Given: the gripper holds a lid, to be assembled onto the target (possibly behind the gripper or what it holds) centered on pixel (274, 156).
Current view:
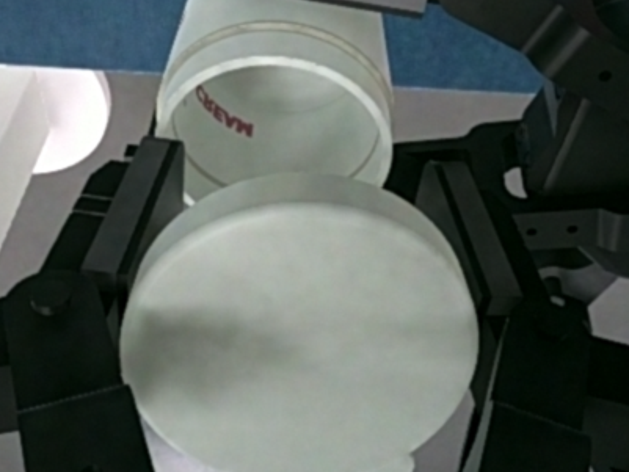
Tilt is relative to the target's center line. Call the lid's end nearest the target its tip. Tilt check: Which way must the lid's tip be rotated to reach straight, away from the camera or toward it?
The tip must be rotated 15.0° toward the camera.
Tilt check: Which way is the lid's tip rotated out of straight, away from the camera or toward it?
The tip is rotated 15.0° away from the camera.
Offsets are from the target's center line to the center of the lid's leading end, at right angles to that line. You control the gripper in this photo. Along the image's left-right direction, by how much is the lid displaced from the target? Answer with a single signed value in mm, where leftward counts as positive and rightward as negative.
-6.3 mm
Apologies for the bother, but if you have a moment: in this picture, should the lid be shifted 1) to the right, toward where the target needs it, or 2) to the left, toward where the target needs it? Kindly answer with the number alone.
2
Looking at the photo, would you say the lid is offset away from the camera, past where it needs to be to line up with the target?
Yes
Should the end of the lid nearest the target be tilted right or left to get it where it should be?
right
